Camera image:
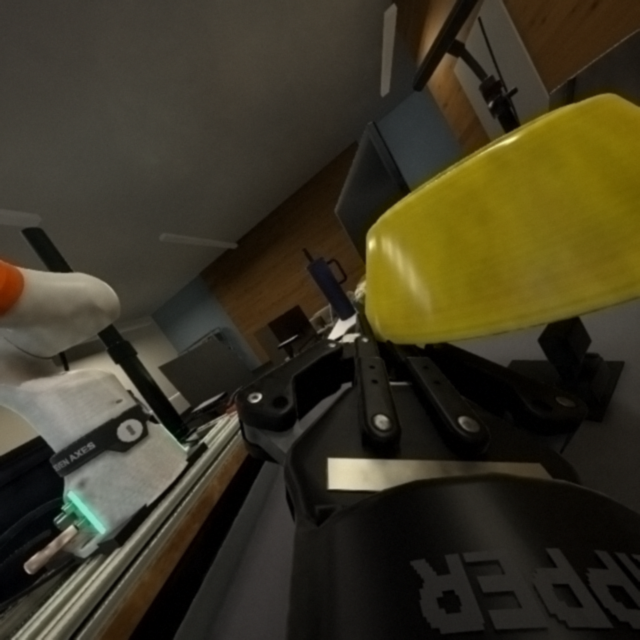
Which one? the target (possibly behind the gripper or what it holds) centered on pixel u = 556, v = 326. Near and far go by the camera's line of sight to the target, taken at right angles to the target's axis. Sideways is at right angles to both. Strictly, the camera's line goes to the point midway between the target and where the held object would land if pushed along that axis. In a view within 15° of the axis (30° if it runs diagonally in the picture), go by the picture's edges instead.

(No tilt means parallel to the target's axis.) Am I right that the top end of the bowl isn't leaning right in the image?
No
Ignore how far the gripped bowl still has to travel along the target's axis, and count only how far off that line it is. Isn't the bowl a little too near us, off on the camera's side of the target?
Yes
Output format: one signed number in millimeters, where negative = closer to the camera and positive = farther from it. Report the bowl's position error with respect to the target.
-18
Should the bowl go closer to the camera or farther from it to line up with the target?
Farther
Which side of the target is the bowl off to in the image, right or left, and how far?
Left, 17 mm
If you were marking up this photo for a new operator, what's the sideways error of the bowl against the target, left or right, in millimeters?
Left, 17 mm
